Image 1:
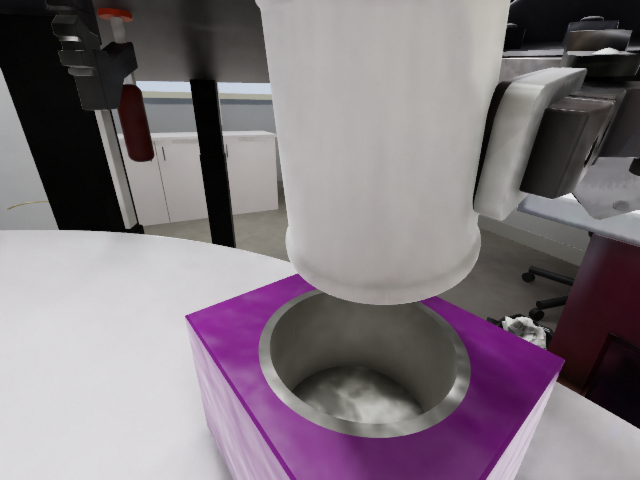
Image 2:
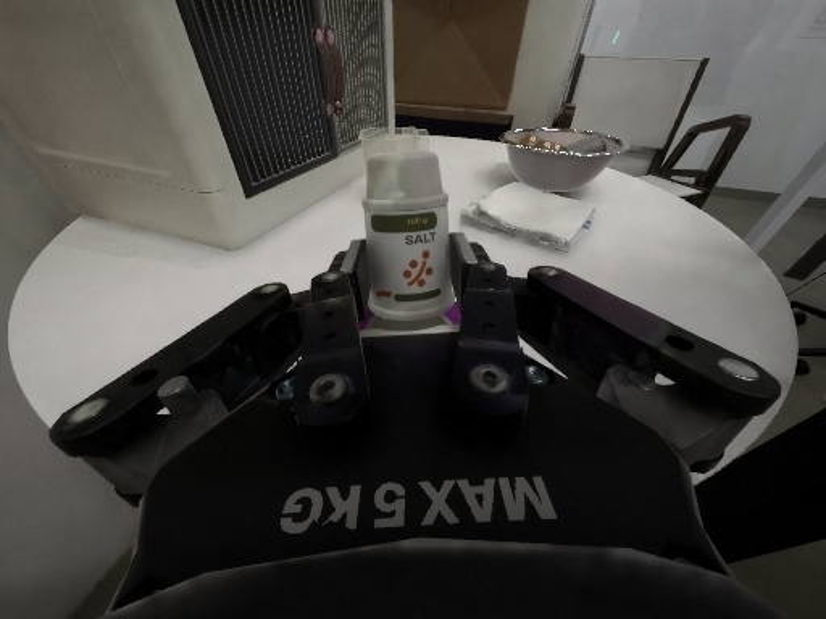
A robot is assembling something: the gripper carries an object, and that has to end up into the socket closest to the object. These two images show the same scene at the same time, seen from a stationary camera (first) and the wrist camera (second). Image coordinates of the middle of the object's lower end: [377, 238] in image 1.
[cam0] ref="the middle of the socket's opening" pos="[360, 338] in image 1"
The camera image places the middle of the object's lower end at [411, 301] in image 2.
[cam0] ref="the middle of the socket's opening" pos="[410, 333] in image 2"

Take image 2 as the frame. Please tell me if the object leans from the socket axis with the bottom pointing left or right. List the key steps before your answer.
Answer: Bottom at [411, 301]
50 mm back along its center line: [405, 199]
If it were straight, that would be at [414, 206]
The difference has a component of 9.5 px left
At about 2.35 px/mm, that's 9.5 / 2.35 = 4.0 mm
Its upper end leans asin(4.0 / 50) = 5° that way, so its bottom points right
Answer: Right

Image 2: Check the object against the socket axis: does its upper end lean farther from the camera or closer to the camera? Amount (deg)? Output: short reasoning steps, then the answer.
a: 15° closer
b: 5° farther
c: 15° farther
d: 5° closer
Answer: If it were straight, the object would be seen about 50° from end-on
It's seen about 65° from end-on
Its upper end leans 65 - 50 = 15° farther from the camera, so its bottom points closer to the camera
Answer: c

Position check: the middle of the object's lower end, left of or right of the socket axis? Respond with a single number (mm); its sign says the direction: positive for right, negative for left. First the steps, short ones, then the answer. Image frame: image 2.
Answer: Bottom at [411, 301], socket at [410, 333]
Gap along the axis ≈ 28.6 mm
Pushed straight in, it lands at [410, 339]
Its miss has a component of 0.5 px right
Scale that way ≈ 1.7 px/mm
Offset = 0.5 / 1.7 = 0.3 mm
Answer: 0.3

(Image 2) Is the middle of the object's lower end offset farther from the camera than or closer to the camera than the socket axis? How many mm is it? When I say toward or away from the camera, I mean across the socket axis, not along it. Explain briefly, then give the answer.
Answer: Image 2: bottom at [411, 301], socket at [410, 333]
Image 1: bottom at [377, 238], socket at [360, 338]
Let g be the gap along the axis, d the offset away from image 2's camera, and s the offset to the right in image 2
s ≈ 0.3 mm
In image 2 it looks 16.8 mm out along the axis: 0.69 g + 0.72 d = 16.8
In image 1 it looks 24.0 mm out along the axis: 0.76 g - 0.52 d + 0.4 s = 24.0
Solving: g = 28.6 mm, d = -4.1 mm
Answer: 4.1 mm closer
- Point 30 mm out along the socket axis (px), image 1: [368, 238]
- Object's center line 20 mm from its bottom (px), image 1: [376, 162]
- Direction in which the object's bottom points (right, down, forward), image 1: [0.13, 0.79, 0.60]
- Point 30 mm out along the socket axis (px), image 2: [411, 294]
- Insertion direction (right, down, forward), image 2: [-0.02, 0.75, 0.66]
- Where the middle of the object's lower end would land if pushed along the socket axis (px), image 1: [369, 330]
